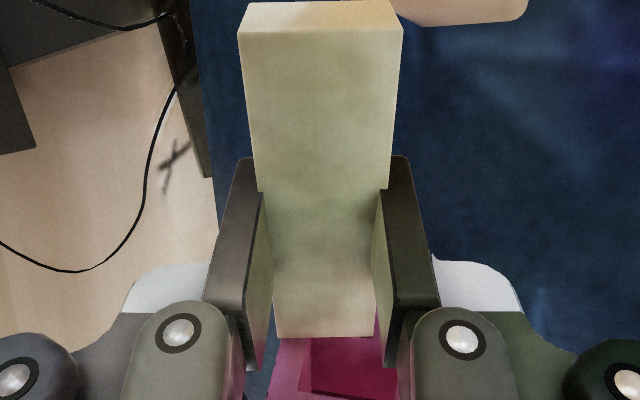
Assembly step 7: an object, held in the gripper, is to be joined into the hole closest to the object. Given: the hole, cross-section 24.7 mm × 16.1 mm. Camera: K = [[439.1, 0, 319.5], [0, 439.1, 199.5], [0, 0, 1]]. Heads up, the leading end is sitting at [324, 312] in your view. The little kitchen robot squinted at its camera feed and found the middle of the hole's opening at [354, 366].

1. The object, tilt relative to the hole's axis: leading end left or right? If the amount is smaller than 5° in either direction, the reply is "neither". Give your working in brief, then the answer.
Leading end at [324, 312]
50 mm back along its center line: [321, 152]
If it were straight, that would be at [325, 159]
The difference has a component of 4.7 px left
At about 5.23 px/mm, that's 4.7 / 5.23 = 0.9 mm
Its rear end leans asin(0.9 / 50) = 1° that way, so its leading end points right
=> neither

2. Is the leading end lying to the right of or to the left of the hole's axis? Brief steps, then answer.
Leading end at [324, 312], hole at [354, 366]
Gap along the axis ≈ 0.7 mm
Pushed straight in, it lands at [324, 314]
Its miss has a component of 31.8 px left
Scale that way ≈ 3.97 px/mm
Offset = 31.8 / 3.97 = 8.0 mm
=> Left

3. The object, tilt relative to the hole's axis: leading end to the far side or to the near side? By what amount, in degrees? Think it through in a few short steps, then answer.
If it were straight, the object would be seen about 34° from end-on
It's seen about 37° from end-on
Its rear end leans 37 - 34 = 3° to the far side, so its leading end points to the near side
=> 3° to the near side

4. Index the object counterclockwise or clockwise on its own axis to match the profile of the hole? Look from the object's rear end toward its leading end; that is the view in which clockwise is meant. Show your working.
Across its leading end, its midline runs from [279, 313] to [370, 311]
Matched to the hole, that would run from [280, 307] to [370, 318]
So it's rolled about 10° counterclockwise
=> Clockwise

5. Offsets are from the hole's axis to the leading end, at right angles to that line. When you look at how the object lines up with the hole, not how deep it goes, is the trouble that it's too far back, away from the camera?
Yes

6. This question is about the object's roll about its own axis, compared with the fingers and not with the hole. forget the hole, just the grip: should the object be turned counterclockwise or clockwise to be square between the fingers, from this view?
clockwise

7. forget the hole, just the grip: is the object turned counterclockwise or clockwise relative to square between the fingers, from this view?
counterclockwise
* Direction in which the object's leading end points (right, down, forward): [0.02, 0.78, 0.63]
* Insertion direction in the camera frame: [0.00, 0.75, 0.66]
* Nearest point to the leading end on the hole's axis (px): [354, 365]
